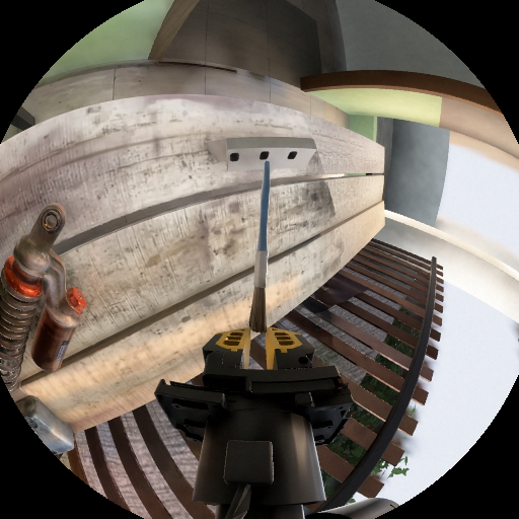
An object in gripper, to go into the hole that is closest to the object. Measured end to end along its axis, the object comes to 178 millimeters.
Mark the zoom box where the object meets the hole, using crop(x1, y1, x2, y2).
crop(200, 100, 310, 210)
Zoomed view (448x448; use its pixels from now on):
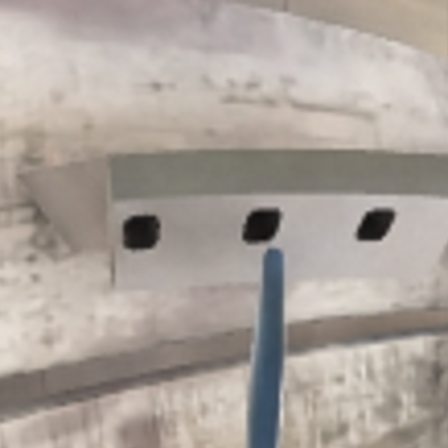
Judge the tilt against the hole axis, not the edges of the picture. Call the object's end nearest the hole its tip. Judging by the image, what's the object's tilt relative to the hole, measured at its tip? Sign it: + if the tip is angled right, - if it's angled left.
12°
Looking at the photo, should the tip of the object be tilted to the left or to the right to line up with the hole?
To the left.
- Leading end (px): (273, 248)
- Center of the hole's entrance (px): (261, 226)
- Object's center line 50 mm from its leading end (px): (264, 412)
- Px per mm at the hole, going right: 3.6
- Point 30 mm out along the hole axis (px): (280, 315)
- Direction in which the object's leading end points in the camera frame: [0.06, -0.99, 0.10]
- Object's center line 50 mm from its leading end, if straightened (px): (306, 410)
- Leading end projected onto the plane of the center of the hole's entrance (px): (268, 224)
